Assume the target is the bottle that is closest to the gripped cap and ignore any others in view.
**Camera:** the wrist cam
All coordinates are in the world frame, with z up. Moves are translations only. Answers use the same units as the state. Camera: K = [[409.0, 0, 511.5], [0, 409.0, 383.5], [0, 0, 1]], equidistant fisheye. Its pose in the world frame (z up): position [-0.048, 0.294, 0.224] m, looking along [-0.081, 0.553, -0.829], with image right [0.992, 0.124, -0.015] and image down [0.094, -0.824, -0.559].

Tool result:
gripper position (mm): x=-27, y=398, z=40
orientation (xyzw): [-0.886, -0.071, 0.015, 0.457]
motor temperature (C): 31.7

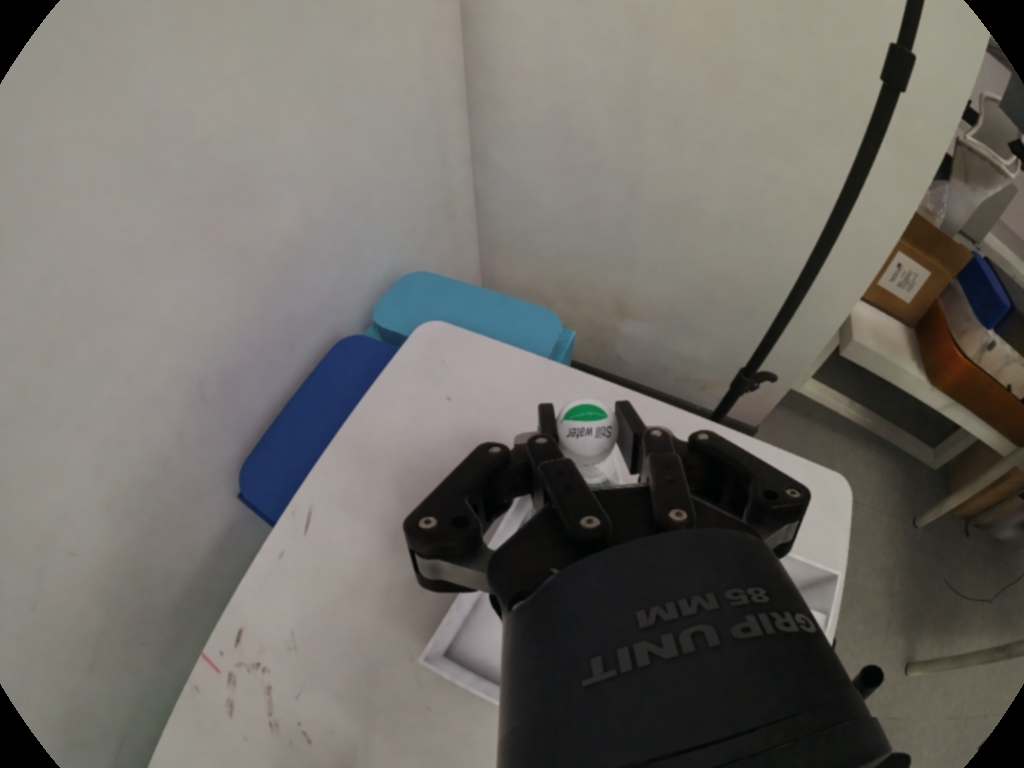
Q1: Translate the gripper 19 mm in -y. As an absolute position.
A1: x=-27, y=379, z=40
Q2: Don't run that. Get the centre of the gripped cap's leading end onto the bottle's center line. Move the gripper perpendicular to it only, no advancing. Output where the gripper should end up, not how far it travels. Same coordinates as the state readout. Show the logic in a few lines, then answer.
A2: Now at x=-27, y=398, z=40
Move by x=6, y=-1, z=0
x: -27 + 6 = -21
y: 398 - 1 = 397
z: 40 + 0 = 40
Final answer: x=-21, y=397, z=40
